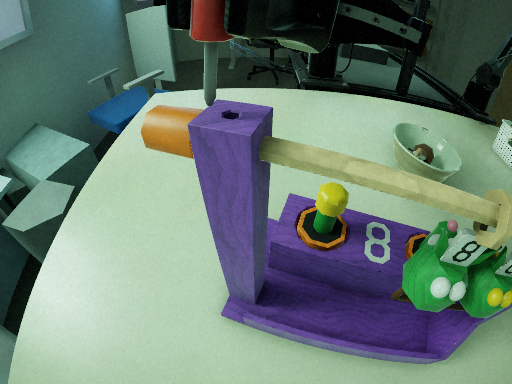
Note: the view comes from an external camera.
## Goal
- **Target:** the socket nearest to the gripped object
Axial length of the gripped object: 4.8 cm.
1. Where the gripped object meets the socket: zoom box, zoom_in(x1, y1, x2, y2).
zoom_in(120, 20, 260, 160)
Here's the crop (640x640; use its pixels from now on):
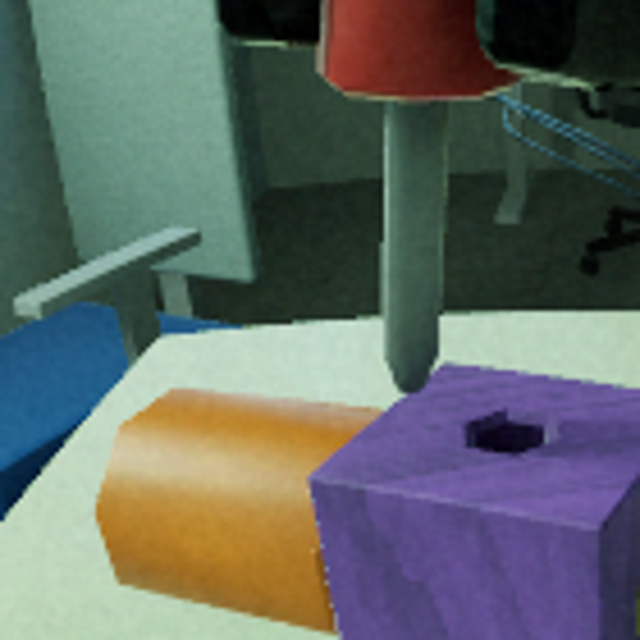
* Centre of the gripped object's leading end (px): (410, 389)
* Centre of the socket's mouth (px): (511, 430)
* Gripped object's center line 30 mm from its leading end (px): (424, 2)
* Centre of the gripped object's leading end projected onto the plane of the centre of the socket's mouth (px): (414, 429)

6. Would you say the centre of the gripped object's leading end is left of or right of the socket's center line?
Left

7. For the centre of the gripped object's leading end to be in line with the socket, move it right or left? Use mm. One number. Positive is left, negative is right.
-7.5

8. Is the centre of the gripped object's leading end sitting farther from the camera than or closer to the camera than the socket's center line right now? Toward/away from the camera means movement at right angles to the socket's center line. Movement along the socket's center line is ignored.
Farther

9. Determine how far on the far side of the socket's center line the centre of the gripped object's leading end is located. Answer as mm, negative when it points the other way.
2.1

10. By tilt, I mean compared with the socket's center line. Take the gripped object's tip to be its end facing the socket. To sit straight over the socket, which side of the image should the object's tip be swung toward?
Right
